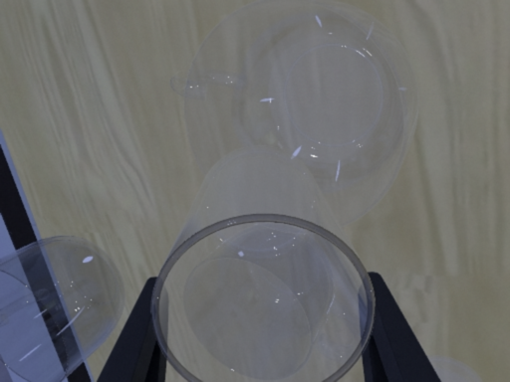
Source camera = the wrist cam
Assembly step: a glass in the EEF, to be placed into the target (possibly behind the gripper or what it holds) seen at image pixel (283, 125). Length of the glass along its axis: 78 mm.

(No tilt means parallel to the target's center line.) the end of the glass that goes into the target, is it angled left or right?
left
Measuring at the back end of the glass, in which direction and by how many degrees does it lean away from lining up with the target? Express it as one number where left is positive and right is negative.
-26°
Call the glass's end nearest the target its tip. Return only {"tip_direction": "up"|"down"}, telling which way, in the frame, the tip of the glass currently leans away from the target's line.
{"tip_direction": "down"}
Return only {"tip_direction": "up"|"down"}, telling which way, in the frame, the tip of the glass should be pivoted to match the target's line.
{"tip_direction": "up"}
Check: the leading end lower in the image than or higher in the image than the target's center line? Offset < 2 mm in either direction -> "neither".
lower
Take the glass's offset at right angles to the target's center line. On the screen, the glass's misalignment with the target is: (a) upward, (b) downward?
(b) downward
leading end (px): (258, 201)
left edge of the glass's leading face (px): (200, 200)
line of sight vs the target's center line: 26 degrees
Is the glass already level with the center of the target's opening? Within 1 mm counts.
no
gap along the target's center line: 22 mm
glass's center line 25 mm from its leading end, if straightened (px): (229, 227)
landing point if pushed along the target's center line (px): (279, 183)
